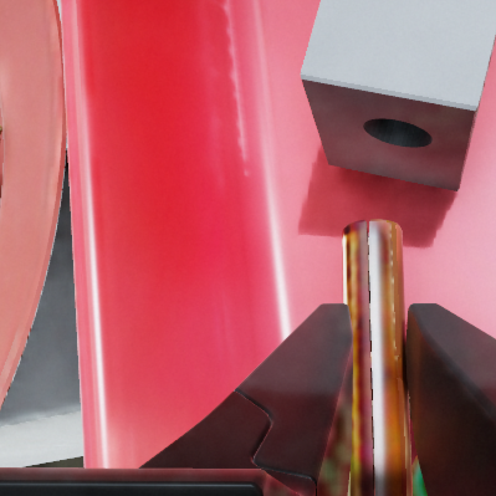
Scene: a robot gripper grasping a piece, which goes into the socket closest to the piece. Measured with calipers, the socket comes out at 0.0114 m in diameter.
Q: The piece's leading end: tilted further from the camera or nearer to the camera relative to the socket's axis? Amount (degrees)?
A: further, 9°

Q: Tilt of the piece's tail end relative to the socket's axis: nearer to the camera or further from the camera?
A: nearer

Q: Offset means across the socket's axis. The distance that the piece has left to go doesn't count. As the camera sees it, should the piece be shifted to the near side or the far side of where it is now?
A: the far side

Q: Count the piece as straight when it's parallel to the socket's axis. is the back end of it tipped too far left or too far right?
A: right

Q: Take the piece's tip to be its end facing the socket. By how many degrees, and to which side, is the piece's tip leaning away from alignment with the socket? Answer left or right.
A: 15 degrees, left
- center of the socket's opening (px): (397, 133)
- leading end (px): (371, 229)
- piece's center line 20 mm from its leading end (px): (375, 354)
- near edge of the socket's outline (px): (400, 120)
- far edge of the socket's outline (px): (394, 144)
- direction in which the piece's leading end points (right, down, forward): [0.01, -0.95, 0.30]
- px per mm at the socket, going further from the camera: 2.2
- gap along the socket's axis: 17 mm
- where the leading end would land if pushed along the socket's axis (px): (397, 128)
